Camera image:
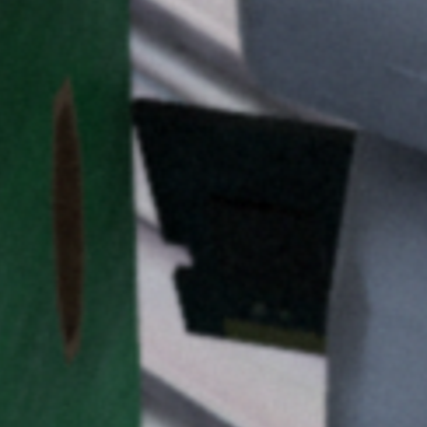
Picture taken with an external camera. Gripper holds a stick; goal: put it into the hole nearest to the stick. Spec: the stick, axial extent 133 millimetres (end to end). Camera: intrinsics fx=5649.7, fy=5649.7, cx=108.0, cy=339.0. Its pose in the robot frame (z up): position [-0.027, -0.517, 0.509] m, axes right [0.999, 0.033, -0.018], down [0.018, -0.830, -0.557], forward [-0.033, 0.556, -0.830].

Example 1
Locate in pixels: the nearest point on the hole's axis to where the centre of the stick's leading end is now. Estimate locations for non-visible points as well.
[101, 239]

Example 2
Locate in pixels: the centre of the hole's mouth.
[68, 225]

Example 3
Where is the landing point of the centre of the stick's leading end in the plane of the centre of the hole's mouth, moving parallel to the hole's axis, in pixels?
[128, 205]

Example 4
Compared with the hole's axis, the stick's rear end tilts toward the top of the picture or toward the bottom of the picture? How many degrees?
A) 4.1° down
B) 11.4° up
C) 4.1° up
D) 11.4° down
B

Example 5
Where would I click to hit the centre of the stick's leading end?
[160, 218]

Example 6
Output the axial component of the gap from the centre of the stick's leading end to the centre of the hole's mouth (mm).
3.0

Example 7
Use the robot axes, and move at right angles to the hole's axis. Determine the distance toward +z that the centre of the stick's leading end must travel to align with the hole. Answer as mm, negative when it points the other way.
+10.5

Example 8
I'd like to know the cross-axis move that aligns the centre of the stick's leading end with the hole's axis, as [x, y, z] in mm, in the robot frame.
[-4.4, -9.5, 10.5]

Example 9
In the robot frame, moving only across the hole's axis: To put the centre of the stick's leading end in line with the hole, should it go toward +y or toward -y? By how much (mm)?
9.5 mm -y

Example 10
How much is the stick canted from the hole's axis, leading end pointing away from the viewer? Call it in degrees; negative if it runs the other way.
+3.5

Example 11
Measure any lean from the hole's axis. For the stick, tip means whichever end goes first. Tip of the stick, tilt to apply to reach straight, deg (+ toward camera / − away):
3.5°

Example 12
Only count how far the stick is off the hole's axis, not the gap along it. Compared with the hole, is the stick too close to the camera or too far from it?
Too far

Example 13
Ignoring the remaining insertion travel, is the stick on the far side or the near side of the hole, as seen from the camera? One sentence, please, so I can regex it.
It is on the far side.

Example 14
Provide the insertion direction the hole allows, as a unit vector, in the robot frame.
[-0.91, 0.42, 0.00]

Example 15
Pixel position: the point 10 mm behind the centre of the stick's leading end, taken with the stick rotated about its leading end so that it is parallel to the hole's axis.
[269, 261]

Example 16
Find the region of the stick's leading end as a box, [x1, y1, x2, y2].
[128, 98, 190, 331]

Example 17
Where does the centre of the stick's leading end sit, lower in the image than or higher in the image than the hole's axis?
higher

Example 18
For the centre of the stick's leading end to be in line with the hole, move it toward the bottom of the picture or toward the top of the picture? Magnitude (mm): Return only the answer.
3.4 mm down

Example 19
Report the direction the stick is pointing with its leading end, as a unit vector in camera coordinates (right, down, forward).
[-0.93, -0.16, 0.32]
